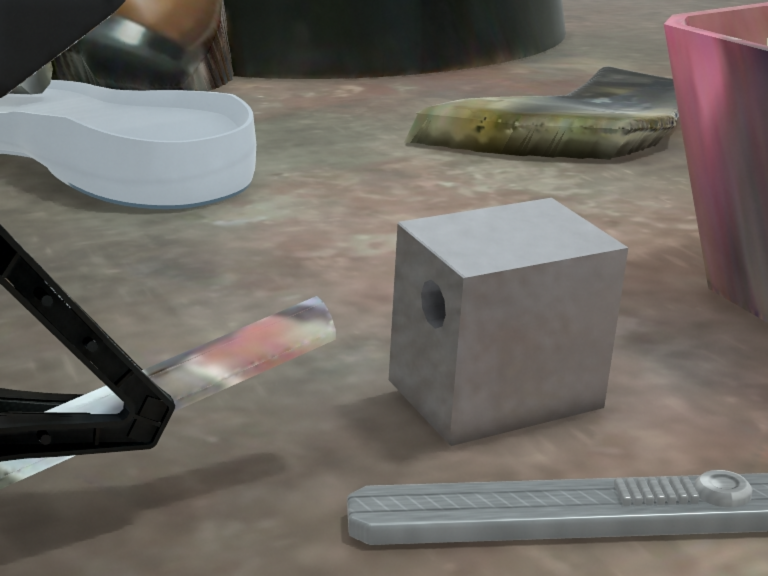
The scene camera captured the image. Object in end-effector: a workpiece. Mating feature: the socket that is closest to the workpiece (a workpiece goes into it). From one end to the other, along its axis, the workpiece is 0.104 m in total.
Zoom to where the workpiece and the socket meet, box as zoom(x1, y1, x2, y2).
zoom(80, 120, 530, 570)
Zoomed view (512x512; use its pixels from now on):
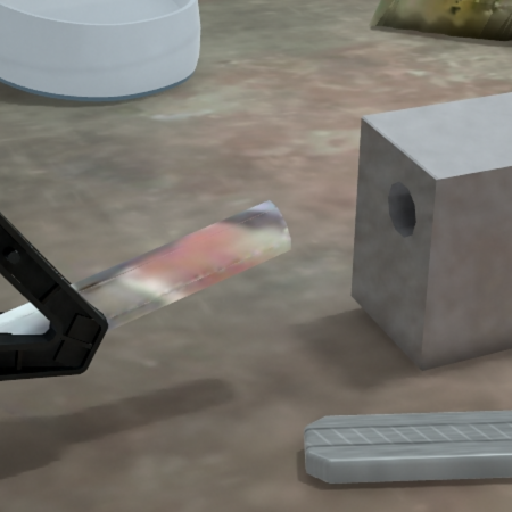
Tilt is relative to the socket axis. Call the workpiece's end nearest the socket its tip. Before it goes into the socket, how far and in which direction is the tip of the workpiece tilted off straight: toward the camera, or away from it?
4° toward the camera
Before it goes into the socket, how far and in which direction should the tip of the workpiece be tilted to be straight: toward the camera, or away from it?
4° away from the camera
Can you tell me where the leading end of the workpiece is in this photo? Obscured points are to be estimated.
[277, 225]
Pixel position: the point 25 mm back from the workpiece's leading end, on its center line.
[187, 265]
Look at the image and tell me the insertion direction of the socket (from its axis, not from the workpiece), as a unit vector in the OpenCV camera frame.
[0.89, -0.16, 0.42]
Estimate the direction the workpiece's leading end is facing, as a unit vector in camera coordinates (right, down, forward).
[0.86, -0.37, 0.35]
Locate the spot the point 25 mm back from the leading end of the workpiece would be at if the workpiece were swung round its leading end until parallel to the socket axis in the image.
[182, 243]
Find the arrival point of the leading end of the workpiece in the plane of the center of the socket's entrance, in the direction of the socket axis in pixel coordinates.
[400, 202]
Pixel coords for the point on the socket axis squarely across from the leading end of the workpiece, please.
[279, 233]
